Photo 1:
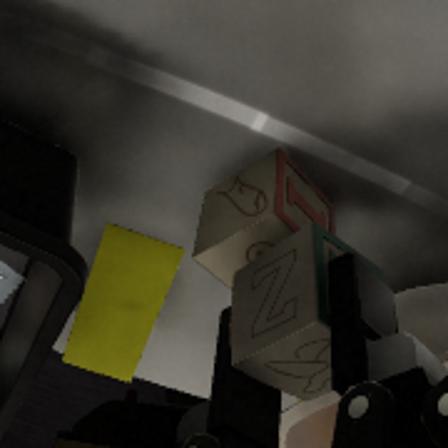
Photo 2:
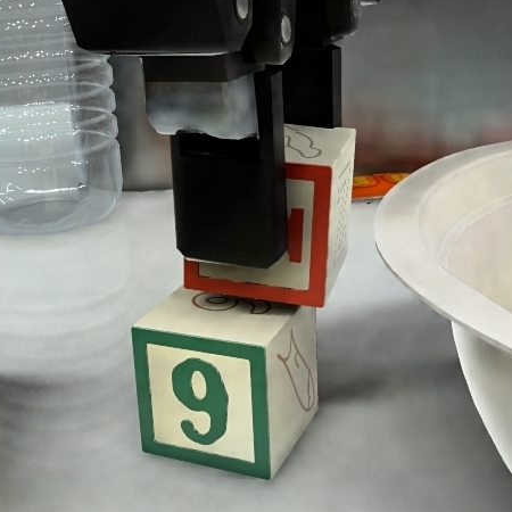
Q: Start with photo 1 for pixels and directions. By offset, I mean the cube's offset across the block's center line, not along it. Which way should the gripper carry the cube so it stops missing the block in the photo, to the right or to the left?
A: It should carry it to the left.
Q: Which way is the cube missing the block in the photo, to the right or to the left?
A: It's missing it to the right.
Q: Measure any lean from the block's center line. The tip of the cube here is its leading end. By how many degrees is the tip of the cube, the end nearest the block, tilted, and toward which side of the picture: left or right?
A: 2° to the left
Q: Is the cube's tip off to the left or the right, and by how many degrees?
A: The left, 2°
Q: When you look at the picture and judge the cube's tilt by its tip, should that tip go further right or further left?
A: The tip should go further right.
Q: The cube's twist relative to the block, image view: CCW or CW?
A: CCW
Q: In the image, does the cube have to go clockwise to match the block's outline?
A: Yes.
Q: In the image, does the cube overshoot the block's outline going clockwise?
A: No.
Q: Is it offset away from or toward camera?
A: Toward
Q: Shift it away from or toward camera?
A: Away
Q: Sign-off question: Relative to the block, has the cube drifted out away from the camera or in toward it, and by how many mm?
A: In toward the camera, 3.1 mm
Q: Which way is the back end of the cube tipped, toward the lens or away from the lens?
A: Away from the lens
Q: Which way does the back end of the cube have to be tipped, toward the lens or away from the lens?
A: Toward the lens
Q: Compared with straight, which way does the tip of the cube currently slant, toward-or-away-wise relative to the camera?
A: Toward the camera
